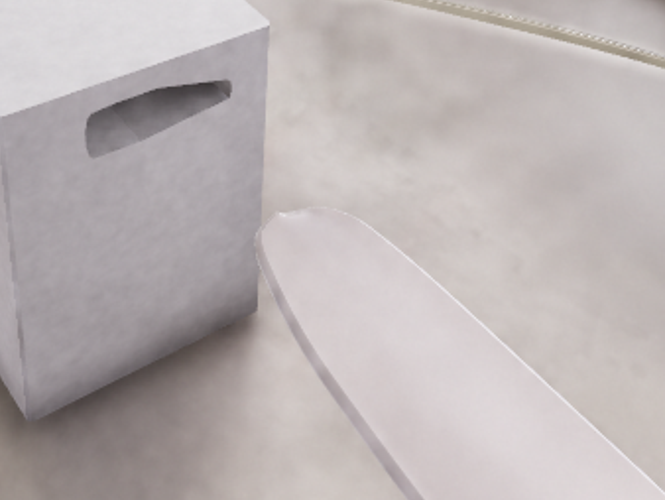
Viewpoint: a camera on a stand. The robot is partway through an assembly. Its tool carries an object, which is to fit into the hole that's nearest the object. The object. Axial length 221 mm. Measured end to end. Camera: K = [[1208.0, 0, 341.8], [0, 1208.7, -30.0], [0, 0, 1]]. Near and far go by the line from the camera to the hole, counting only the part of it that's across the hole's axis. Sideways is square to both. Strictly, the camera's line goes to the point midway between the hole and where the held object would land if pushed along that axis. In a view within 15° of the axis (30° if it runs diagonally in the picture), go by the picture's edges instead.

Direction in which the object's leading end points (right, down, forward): [-0.61, -0.43, 0.67]
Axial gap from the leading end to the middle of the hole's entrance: 24.4 mm
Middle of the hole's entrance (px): (161, 110)
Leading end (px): (278, 214)

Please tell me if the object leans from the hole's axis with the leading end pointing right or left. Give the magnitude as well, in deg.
Left, 1°

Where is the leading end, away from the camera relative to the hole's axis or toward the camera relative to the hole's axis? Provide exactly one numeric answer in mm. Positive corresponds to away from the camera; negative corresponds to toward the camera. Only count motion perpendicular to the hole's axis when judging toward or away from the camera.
-1.8
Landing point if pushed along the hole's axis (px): (163, 94)
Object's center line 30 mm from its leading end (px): (470, 405)
